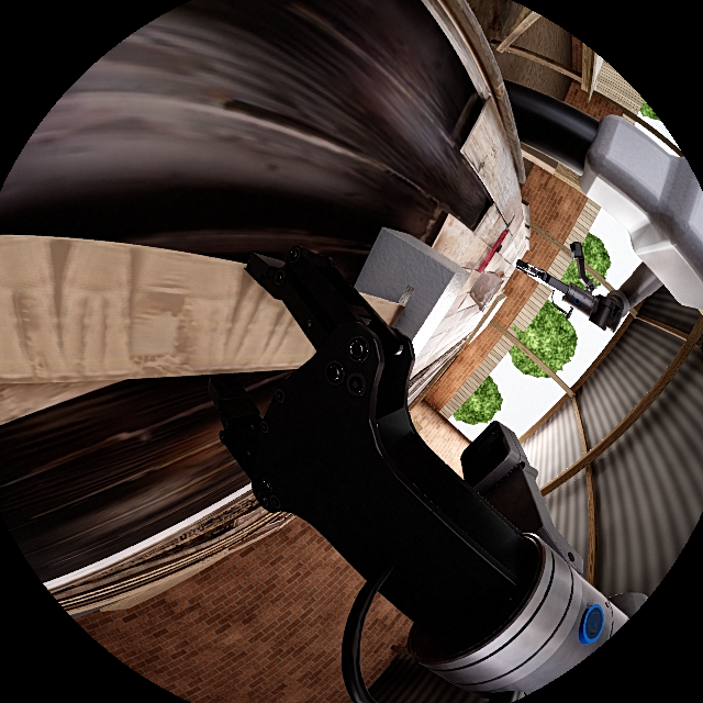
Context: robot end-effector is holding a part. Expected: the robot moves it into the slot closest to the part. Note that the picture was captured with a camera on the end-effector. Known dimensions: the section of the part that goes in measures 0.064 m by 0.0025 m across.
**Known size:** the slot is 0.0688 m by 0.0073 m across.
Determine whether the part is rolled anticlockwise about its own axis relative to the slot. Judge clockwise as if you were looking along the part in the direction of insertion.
yes
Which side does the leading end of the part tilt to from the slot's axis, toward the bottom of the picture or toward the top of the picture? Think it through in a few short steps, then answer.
Leading end at (386, 335)
50 mm back along its center line: (353, 332)
If it were straight, that would be at (353, 348)
The difference has a component of 14.7 px toward the top of the picture
At about 1.31 px/mm, that's 14.7 / 1.31 = 11.2 mm
Its tail end leans asin(11.2 / 50) = 13° that way, so its leading end points toward the bottom of the picture
=> down
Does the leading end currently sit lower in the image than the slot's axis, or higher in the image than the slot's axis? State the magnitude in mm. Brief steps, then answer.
Leading end at (386, 335), slot at (393, 317)
Gap along the axis ≈ 10.9 mm
Pushed straight in, it lands at (392, 333)
Its miss has a component of 14.5 px toward the bottom of the picture
Scale that way ≈ 1.06 px/mm
Offset = 14.5 / 1.06 = 13.7 mm
=> lower, 13.7 mm
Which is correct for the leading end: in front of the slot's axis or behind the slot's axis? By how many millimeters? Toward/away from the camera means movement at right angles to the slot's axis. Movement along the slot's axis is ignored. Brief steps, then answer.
Leading end at (386, 335), slot at (393, 317)
Gap along the axis ≈ 10.9 mm
Pushed straight in, it lands at (392, 333)
Its miss has a component of 6.2 px away from the viewer
Scale that way ≈ 0.91 px/mm
Offset = 6.2 / 0.91 = 6.8 mm
=> behind, 6.8 mm
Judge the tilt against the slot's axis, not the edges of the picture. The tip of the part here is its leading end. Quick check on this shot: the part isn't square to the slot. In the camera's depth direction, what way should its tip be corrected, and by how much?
Toward the camera, 4°
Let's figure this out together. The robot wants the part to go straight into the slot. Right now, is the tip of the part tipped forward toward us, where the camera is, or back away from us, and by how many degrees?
Back away from us, 4 degrees.
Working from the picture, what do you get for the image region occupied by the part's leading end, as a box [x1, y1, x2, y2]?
[368, 305, 406, 363]
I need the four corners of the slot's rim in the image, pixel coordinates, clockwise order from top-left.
(408, 284), (414, 288), (380, 347), (375, 342)
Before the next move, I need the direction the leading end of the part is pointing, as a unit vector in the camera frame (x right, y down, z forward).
[0.61, -0.01, 0.79]
